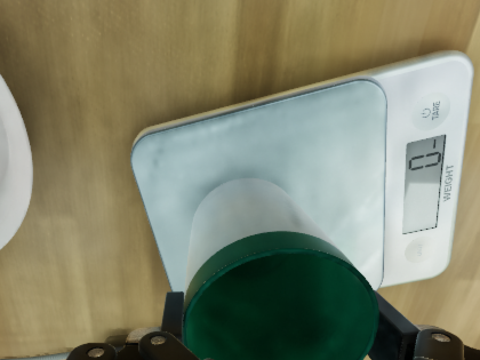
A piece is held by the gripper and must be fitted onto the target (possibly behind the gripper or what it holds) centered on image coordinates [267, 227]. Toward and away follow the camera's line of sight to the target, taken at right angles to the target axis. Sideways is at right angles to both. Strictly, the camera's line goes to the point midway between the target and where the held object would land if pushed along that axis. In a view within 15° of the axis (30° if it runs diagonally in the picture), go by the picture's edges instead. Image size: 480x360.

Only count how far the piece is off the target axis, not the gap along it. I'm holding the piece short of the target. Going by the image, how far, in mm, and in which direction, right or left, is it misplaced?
13.8 mm, left

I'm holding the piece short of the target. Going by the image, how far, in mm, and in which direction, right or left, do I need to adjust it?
13.8 mm, right

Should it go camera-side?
No.

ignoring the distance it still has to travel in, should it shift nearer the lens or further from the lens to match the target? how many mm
further from the lens, 12.0 mm
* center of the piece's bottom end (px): (244, 228)
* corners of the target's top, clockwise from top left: (121, 139), (389, 70), (384, 296), (184, 333)
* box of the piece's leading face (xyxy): [192, 177, 297, 273]
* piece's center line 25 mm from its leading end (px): (250, 247)
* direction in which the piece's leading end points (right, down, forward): [0.00, -0.49, 0.87]
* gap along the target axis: 1.49 cm
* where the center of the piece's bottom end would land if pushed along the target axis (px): (241, 218)
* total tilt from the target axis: 1°
